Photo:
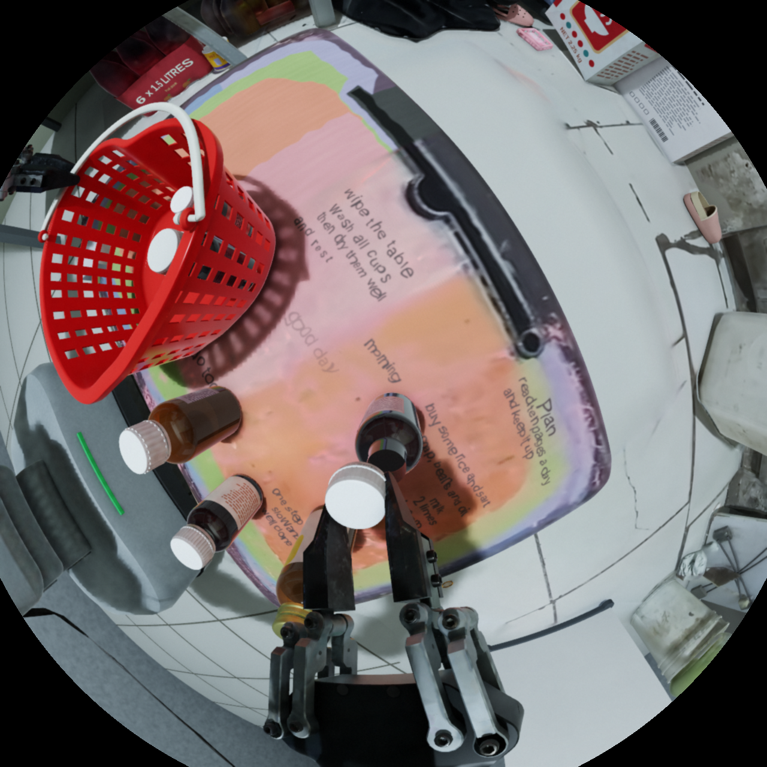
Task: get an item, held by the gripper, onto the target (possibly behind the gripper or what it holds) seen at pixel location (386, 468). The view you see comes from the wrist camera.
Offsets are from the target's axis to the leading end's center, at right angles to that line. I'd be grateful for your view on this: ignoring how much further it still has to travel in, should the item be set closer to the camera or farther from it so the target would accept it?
closer

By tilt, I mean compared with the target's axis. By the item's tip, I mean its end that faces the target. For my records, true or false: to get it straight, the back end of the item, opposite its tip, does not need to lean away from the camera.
True

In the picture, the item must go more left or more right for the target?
More right
